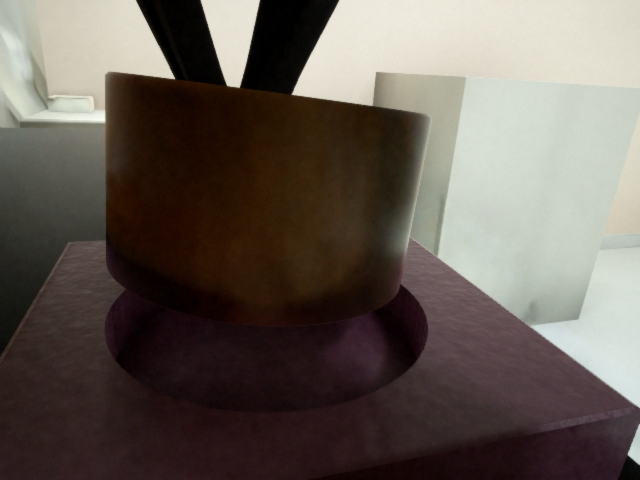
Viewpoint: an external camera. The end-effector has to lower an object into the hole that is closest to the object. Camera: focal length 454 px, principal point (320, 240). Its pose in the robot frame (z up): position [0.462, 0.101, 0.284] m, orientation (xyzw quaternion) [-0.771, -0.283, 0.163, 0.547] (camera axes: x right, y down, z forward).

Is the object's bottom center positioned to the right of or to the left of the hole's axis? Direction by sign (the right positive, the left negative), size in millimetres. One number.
-3.8
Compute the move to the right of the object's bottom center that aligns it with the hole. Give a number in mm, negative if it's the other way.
+3.8
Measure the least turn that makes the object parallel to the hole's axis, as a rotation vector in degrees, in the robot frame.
[5, -1, 0]
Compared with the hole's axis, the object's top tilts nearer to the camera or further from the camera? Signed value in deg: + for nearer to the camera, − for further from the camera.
-3
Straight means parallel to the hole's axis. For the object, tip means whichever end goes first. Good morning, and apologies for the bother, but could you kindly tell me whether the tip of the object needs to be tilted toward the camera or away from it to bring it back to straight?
Away
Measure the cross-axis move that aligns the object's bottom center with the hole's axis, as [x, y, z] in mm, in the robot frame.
[12.2, -7.2, 0.0]
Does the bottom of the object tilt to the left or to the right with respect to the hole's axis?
left
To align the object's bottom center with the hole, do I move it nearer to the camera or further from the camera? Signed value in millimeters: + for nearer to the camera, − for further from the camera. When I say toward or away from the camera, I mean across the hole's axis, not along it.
+13.7
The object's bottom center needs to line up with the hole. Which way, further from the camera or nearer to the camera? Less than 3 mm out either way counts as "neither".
nearer
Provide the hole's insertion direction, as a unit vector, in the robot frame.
[0.00, 0.00, -1.00]
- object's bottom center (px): (260, 260)
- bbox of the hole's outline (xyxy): [105, 248, 427, 411]
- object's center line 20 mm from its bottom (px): (266, 195)
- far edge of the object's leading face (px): (262, 223)
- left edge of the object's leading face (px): (114, 248)
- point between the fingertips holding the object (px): (236, 160)
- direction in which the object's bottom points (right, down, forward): [-0.13, 0.95, 0.28]
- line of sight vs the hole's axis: 61°
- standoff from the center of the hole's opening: 7.3 mm
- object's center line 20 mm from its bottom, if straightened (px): (261, 195)
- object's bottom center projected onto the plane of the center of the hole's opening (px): (260, 282)
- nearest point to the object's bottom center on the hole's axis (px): (273, 280)
